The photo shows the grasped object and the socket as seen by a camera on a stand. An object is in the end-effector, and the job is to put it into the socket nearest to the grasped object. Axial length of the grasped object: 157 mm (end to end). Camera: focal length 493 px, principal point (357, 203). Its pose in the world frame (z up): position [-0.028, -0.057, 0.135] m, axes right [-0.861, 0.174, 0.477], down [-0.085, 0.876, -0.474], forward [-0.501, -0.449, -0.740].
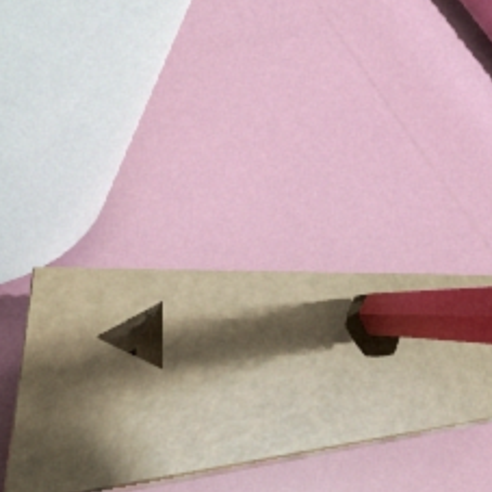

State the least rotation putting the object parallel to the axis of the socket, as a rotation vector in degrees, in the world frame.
[18, -1, 0]

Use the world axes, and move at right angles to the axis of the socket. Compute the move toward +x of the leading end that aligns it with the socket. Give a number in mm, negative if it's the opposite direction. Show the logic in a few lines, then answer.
Move toward the bottom of the picture ≈ 1.4 mm, along [-0.39, 0.92, 0.00]
Move away from the viewer ≈ -0.8 mm, along [-0.92, -0.39, 0.00]
x: 1.4 × -0.39 + -0.8 × -0.92 = 0.2 mm
Answer: 0.2

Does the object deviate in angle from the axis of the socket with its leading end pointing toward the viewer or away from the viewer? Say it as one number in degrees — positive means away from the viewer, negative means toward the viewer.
8

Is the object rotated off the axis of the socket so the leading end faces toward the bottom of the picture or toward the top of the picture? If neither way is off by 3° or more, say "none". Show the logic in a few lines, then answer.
Leading end at (378, 313)
20 mm back along its center line: (447, 314)
If it were straight, that would be at (442, 274)
The difference has a component of 36.4 px toward the bottom of the picture
At about 6.58 px/mm, that's 36.4 / 6.58 = 5.5 mm
Its tail end leans asin(5.5 / 20) = 16° that way, so its leading end points toward the top of the picture
Answer: up

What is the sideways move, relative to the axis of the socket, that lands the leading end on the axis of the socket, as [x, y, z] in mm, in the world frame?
[0.2, 1.6, 0.0]

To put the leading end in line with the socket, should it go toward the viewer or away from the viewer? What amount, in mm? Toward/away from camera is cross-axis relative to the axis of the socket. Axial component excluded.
toward, 0.8 mm

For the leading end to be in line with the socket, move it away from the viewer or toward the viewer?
toward
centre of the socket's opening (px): (374, 324)
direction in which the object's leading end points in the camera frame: [-0.50, 0.18, 0.85]
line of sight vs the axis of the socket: 35°
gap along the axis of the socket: 1.8 mm
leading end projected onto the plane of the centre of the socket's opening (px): (373, 316)
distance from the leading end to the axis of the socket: 1.6 mm
